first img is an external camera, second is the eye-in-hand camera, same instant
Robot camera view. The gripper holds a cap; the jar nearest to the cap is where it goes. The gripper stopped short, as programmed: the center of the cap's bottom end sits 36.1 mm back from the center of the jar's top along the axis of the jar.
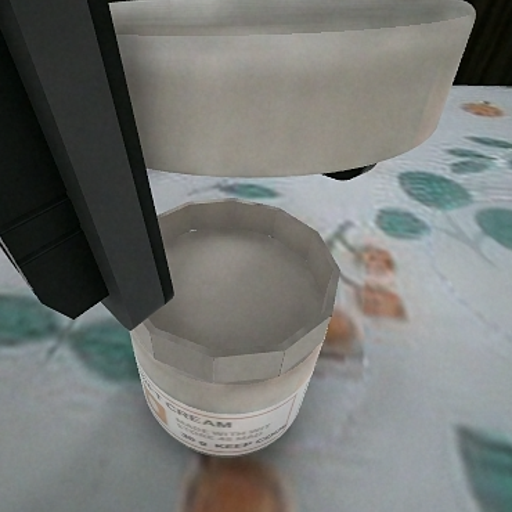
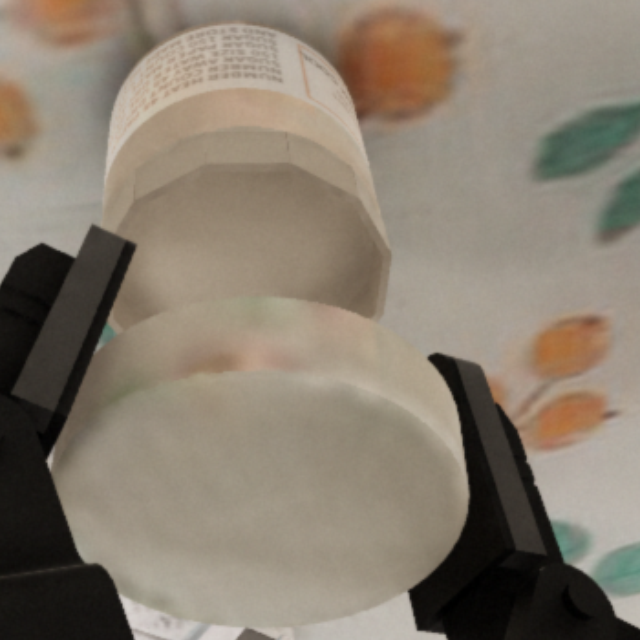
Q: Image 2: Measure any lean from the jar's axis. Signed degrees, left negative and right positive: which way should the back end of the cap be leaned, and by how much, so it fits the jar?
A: +4°
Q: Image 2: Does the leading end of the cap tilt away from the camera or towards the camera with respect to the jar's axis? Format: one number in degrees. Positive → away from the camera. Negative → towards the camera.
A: -1
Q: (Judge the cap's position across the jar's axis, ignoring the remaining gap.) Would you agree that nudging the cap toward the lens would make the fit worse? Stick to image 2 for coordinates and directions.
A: Yes
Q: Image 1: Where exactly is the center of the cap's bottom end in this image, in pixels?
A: (236,99)
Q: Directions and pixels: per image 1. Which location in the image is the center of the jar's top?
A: (225,259)
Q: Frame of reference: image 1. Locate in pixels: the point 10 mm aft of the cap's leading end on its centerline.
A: (240,27)
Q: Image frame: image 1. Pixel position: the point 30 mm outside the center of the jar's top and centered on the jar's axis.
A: (231,134)
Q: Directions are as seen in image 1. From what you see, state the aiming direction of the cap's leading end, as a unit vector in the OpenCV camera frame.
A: [0.03, 0.81, 0.58]
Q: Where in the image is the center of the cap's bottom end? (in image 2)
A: (260,446)
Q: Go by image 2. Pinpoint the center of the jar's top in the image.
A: (245,288)
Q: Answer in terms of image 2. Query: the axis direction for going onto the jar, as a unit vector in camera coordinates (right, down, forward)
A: [-0.07, -0.69, 0.72]
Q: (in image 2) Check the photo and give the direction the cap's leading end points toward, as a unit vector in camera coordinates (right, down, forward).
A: [0.00, -0.71, 0.70]
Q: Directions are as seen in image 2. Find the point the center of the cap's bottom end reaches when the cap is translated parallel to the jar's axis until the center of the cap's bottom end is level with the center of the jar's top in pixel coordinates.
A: (246,285)
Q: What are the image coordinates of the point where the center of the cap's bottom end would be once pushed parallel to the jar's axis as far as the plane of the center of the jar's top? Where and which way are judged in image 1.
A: (228,260)
